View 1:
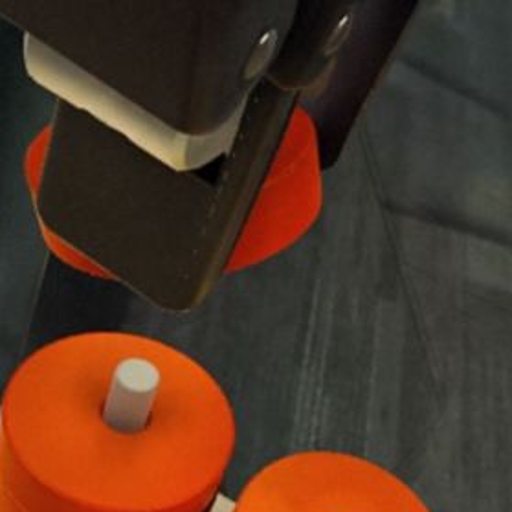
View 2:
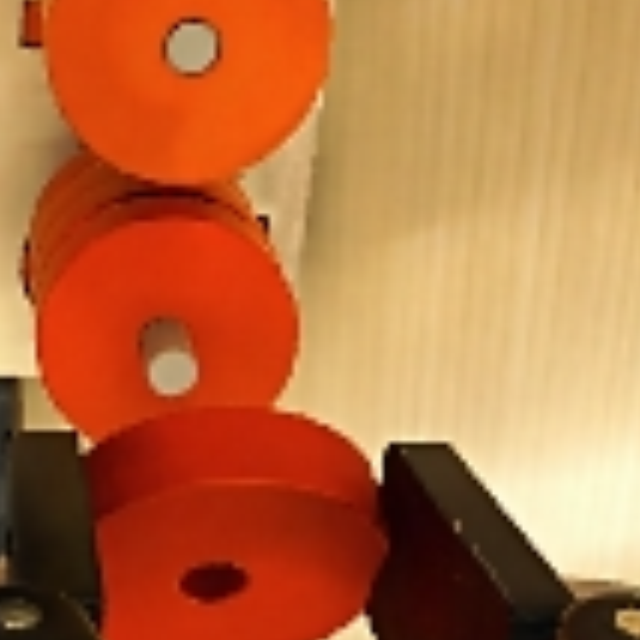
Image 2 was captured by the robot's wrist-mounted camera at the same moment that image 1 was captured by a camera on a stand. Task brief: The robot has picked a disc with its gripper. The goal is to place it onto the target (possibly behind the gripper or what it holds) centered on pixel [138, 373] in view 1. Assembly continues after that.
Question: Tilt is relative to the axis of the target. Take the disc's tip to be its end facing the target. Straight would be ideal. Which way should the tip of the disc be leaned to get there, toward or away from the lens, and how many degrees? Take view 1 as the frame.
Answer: Away from the lens, 8°
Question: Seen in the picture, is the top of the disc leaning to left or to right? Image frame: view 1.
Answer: left
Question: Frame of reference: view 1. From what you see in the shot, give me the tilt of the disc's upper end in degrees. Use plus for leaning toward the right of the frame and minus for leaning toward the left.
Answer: -24°
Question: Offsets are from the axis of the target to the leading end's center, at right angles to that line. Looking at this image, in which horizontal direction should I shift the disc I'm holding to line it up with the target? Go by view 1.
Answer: To the right.
